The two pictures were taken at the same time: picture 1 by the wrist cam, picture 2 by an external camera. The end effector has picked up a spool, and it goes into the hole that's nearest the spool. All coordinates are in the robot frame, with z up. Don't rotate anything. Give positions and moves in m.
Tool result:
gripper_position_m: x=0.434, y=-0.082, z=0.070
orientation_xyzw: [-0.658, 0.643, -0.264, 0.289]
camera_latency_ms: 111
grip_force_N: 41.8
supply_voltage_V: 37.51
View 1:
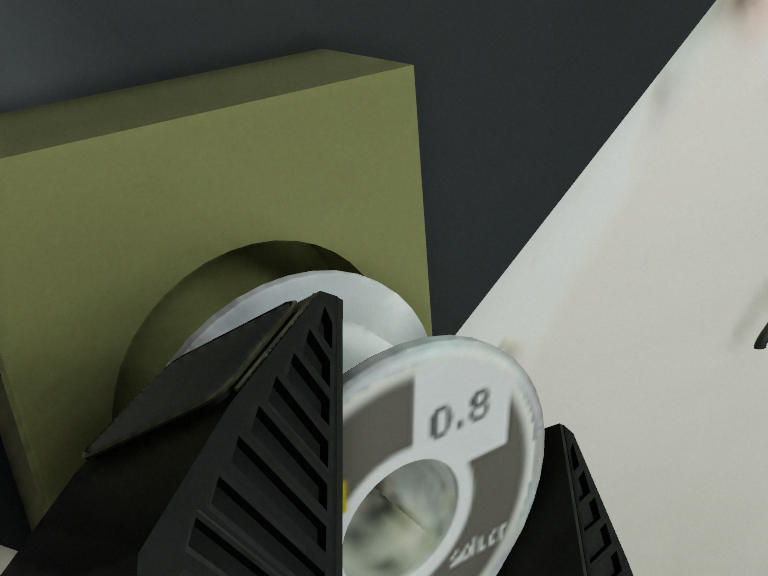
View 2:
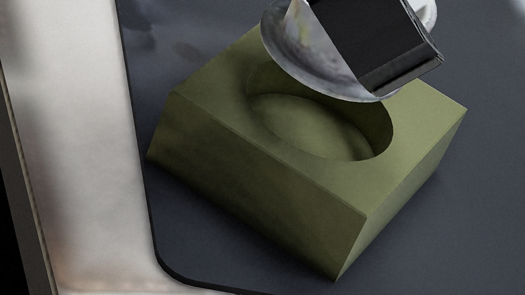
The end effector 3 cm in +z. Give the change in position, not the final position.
x=0.000, y=0.000, z=0.030
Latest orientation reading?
[-0.658, 0.643, -0.264, 0.289]
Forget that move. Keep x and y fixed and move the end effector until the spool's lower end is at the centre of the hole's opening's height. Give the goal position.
x=0.434, y=-0.082, z=0.048
